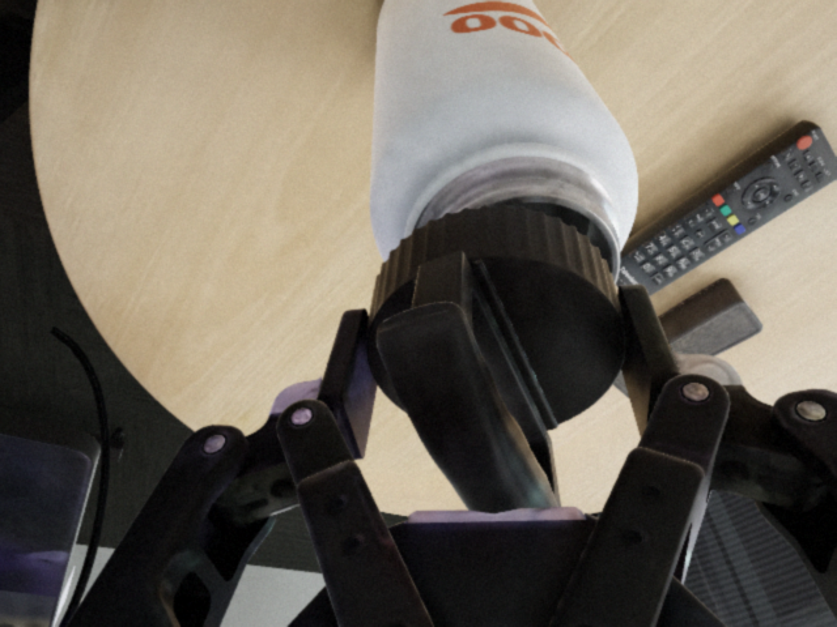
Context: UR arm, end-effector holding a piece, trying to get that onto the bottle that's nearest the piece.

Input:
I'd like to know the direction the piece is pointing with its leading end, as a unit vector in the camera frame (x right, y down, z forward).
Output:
[0.06, -0.67, 0.74]
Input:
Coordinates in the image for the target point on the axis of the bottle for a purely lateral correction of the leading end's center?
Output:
(525, 295)
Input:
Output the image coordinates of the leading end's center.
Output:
(491, 306)
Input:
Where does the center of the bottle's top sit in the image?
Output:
(521, 281)
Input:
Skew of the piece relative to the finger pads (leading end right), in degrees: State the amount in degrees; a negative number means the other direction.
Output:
0
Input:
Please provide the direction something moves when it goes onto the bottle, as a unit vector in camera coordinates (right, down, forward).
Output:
[-0.04, -0.66, 0.75]
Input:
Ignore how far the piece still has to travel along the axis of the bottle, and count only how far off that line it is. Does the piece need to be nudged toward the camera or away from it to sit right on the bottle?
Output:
Toward it
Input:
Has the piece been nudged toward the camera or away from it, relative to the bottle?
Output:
Away from it
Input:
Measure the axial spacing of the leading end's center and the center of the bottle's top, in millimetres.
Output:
6.3
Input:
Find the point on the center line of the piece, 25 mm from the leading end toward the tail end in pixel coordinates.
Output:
(494, 371)
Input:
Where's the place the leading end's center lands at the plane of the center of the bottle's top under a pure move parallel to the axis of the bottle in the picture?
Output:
(488, 293)
